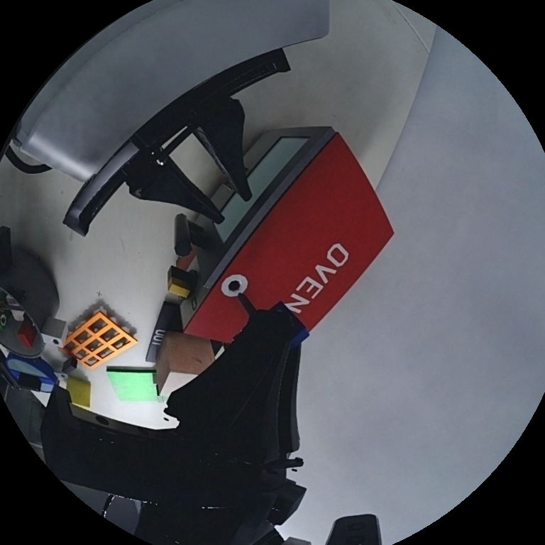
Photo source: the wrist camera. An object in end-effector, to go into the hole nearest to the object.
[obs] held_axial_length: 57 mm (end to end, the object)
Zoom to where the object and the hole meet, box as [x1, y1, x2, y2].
[190, 250, 290, 350]
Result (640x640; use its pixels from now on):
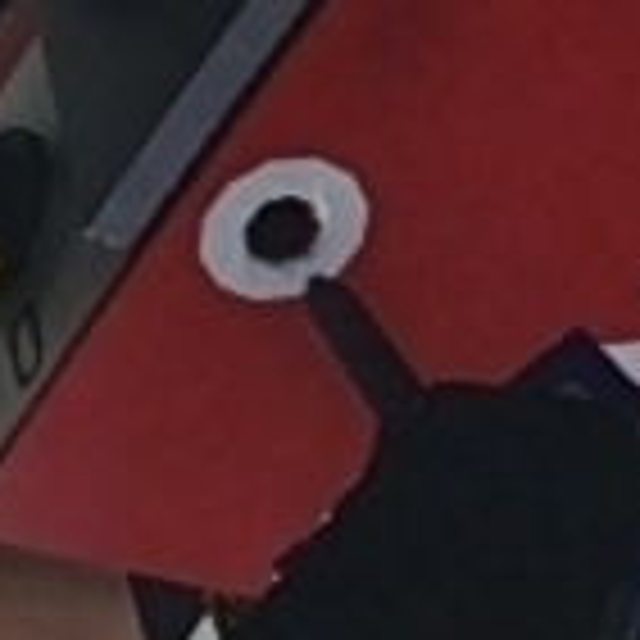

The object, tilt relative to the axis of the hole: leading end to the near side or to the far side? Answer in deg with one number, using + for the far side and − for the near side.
2

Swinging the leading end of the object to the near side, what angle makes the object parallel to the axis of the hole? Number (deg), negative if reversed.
2

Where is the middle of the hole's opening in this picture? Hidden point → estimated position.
(284, 231)

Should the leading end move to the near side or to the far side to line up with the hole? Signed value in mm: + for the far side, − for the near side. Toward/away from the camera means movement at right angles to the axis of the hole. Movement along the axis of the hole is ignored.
0.6

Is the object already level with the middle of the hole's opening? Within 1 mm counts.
no

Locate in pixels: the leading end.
(314, 280)

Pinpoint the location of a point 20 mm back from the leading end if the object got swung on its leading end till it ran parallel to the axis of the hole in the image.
(373, 405)

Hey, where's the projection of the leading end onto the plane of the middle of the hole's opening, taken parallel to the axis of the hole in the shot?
(288, 225)

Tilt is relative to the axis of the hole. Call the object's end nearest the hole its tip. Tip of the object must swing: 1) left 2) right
2

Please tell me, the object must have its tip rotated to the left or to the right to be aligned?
To the right.

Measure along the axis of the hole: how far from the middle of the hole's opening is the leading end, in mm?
10.3 mm

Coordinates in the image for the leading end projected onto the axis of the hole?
(310, 286)
